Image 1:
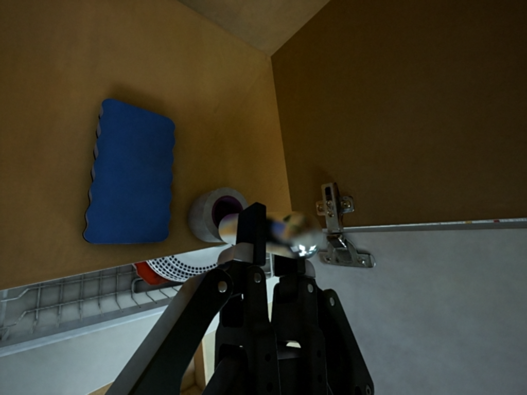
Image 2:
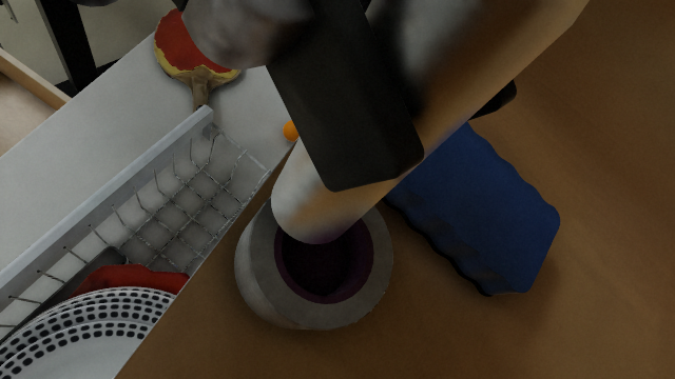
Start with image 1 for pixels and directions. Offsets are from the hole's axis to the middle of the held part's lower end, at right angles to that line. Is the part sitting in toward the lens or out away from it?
in
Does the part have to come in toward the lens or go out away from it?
out
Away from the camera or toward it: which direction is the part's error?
Toward the camera.
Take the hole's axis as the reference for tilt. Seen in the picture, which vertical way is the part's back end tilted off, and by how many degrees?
Down, 4°
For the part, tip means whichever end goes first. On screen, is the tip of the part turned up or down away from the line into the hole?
up
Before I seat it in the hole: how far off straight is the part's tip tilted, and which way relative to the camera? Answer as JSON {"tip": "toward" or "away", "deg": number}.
{"tip": "away", "deg": 8}
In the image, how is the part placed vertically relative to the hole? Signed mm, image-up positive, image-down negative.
-13.3 mm
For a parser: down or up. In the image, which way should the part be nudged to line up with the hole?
up
